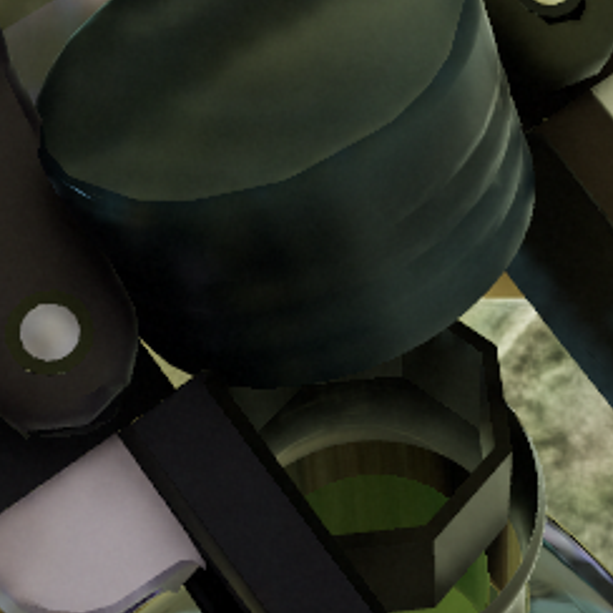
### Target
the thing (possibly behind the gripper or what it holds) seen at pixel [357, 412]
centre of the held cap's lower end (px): [327, 228]
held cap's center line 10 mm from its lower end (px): [284, 128]
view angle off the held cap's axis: 51°
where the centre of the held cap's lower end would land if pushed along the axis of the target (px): [342, 379]
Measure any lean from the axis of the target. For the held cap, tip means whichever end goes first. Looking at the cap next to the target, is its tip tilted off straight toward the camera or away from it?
Its tip is tilted off toward the camera.
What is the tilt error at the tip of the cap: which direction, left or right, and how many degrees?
Right, 14°
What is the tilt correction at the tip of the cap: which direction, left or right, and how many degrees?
Left, 14°
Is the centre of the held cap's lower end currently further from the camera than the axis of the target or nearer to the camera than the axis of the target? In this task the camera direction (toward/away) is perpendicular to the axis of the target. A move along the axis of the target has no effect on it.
further
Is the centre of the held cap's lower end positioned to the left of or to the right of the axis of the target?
left
